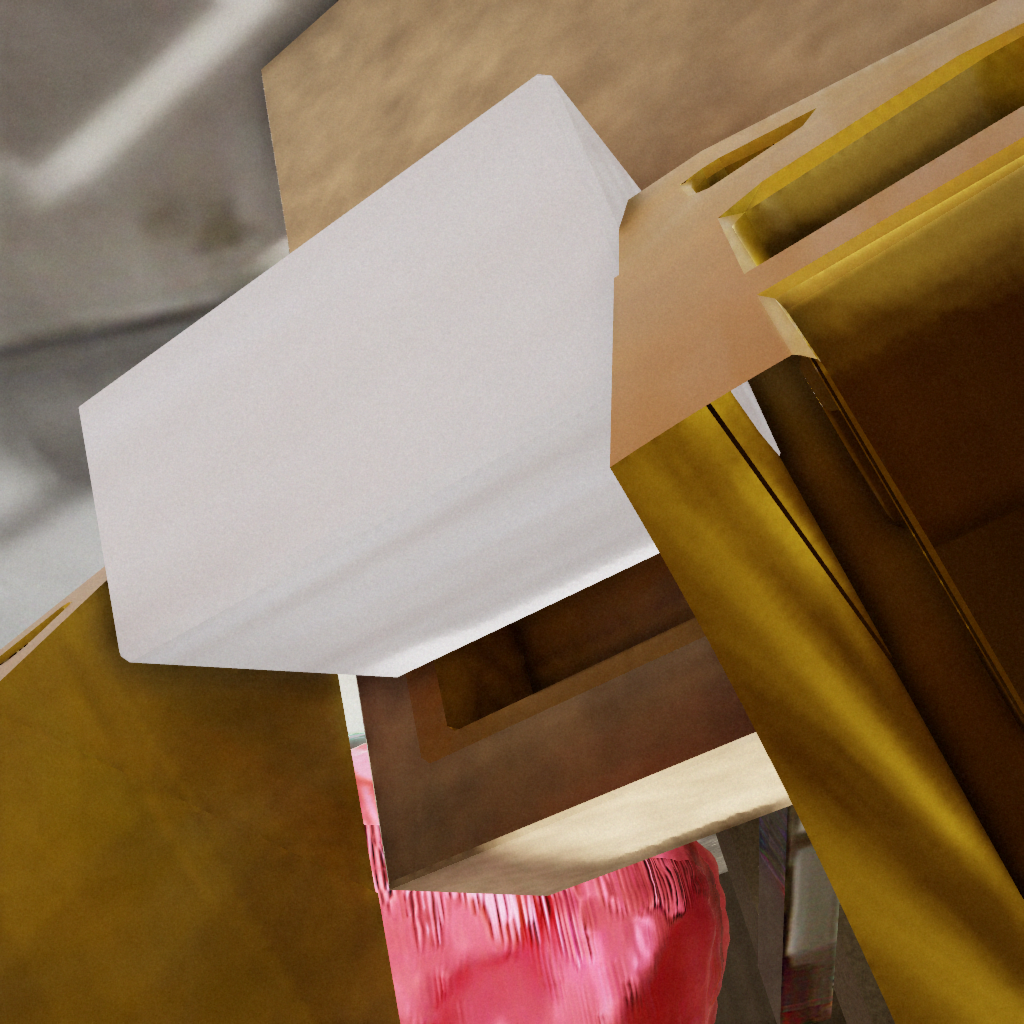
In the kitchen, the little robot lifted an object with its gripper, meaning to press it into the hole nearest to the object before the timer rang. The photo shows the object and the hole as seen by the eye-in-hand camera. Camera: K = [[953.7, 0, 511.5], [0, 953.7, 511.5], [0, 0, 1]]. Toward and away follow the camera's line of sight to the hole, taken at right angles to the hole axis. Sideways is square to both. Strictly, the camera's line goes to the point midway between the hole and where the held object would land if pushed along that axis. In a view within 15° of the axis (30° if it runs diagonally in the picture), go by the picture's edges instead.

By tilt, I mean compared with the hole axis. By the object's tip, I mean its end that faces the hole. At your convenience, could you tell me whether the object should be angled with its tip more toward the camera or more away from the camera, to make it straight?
Toward
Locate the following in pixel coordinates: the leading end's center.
(545, 487)
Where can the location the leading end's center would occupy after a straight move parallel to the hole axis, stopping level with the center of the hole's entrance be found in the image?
(586, 515)
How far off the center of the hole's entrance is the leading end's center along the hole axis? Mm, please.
6 mm
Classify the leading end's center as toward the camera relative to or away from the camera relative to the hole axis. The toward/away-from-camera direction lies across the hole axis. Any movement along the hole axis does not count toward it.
away
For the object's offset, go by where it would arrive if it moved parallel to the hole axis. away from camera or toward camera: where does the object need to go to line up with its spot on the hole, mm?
toward camera, 3 mm
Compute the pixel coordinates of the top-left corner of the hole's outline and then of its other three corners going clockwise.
(407, 532), (777, 315), (886, 526), (448, 733)
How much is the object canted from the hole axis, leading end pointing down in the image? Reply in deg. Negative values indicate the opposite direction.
-5
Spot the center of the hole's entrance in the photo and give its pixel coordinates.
(608, 530)
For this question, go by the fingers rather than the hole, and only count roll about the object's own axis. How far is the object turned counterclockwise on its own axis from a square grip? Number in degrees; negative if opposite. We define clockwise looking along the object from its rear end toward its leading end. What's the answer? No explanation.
-2
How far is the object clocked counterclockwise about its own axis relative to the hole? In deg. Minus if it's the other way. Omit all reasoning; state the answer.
-1
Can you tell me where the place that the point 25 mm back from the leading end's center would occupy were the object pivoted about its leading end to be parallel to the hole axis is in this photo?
(316, 333)
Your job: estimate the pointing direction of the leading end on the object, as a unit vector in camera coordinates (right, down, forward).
[0.48, 0.18, 0.86]
